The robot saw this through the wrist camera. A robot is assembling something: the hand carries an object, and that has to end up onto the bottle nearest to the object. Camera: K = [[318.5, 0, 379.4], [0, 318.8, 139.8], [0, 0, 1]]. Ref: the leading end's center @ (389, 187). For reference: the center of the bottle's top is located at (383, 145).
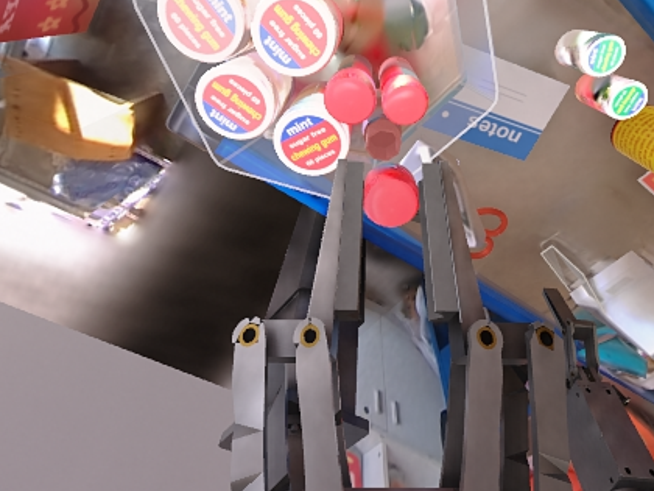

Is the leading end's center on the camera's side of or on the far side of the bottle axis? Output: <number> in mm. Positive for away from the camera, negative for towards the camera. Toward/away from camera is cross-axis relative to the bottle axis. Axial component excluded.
+7

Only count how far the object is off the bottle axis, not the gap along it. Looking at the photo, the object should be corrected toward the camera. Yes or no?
Yes

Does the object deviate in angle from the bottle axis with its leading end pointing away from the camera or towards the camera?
away

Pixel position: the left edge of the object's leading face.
(363, 190)

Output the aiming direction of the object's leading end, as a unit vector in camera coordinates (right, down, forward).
[-0.01, -0.24, 0.97]

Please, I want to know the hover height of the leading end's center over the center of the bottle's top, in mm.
39 mm

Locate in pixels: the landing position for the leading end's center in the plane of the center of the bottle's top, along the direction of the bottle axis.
(386, 155)

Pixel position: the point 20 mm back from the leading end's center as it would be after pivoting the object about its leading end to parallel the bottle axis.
(392, 210)
